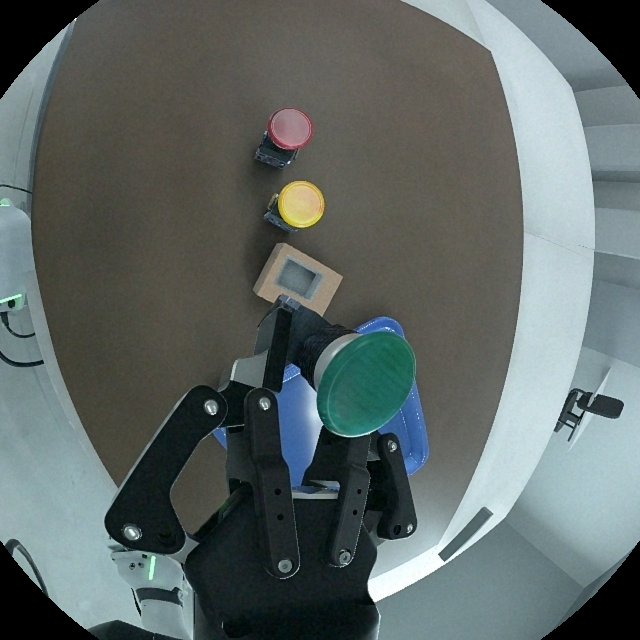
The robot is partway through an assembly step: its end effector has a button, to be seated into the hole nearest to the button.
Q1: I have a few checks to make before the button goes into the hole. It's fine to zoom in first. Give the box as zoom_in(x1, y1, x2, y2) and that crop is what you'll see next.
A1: zoom_in(130, 180, 390, 440)
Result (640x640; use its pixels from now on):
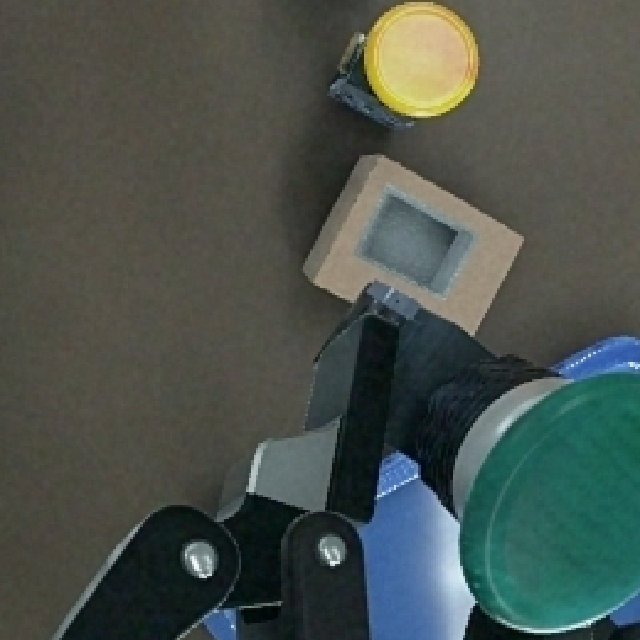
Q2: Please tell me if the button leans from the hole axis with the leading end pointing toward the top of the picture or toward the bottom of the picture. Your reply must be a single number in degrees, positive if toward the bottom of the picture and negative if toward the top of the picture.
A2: -0.7
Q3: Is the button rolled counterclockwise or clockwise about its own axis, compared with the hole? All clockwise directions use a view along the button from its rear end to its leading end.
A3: clockwise
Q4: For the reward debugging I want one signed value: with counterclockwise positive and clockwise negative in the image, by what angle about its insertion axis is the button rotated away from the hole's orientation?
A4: -11.4°
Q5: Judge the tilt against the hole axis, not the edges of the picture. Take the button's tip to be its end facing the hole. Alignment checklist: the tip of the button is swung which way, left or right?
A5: left
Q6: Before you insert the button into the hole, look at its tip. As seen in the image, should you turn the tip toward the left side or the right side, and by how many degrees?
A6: The right side, 5.1 degrees
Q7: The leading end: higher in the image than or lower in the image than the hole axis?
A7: lower
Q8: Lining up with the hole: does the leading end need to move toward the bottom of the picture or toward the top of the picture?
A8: up
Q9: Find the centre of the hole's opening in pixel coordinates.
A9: [416, 243]
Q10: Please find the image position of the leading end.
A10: [396, 363]
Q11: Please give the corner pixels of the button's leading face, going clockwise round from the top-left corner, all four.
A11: [369, 279], [476, 365], [421, 438], [308, 360]
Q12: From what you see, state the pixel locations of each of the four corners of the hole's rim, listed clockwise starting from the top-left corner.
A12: [390, 188], [474, 235], [442, 296], [356, 252]
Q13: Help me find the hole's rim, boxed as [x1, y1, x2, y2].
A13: [356, 188, 474, 296]
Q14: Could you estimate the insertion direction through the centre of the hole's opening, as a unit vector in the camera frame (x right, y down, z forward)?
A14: [-0.34, -0.24, 0.91]
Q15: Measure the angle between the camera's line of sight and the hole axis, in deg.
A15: 16.9
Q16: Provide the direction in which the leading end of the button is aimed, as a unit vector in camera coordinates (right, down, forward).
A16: [-0.43, -0.25, 0.87]
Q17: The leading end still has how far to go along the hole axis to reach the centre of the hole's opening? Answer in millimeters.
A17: Unclear at this size: about 95 to 121 mm. A closer look would help.
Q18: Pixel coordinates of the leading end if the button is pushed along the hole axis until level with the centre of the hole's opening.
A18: [329, 288]
